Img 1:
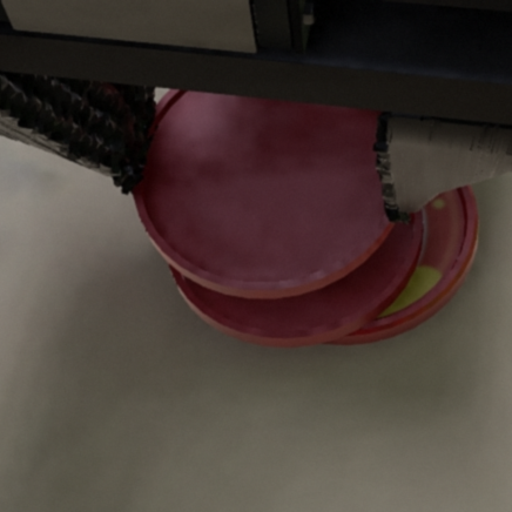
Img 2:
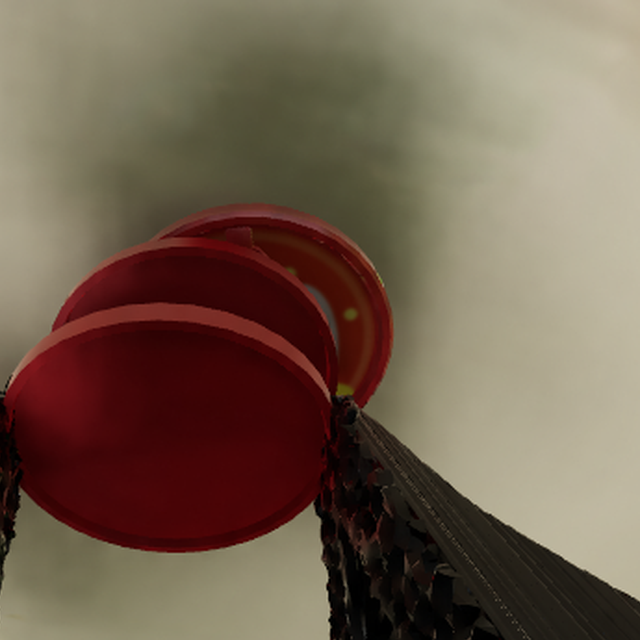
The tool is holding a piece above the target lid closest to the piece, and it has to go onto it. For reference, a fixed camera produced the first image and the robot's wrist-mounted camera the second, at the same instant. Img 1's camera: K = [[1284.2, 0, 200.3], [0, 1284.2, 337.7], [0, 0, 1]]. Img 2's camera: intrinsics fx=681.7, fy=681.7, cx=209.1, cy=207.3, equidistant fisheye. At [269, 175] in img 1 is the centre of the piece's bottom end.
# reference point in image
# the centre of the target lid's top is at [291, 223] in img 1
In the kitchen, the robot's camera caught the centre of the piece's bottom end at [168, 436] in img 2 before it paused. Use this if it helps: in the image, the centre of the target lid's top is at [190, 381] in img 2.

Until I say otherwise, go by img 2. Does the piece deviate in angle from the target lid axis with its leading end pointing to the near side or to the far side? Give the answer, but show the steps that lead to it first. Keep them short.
Leading end at [168, 436]
10 mm back along its center line: [165, 486]
If it were straight, that would be at [161, 480]
The difference has a component of 5.0 px to the far side
At about 5.05 px/mm, that's 5.0 / 5.05 = 1.0 mm
Its back end leans asin(1.0 / 10) = 6° that way, so its leading end points to the near side
=> near side
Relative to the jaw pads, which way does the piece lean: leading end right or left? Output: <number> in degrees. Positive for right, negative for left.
0
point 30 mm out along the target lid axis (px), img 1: [270, 128]
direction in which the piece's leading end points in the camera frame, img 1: [0.15, 0.37, 0.92]
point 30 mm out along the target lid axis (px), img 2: [174, 507]
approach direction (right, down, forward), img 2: [0.05, -0.35, 0.94]
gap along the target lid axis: 15.3 mm
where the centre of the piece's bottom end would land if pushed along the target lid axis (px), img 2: [177, 379]
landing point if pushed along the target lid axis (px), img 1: [280, 221]
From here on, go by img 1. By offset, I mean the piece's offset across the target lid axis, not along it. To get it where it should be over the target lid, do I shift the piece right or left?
right
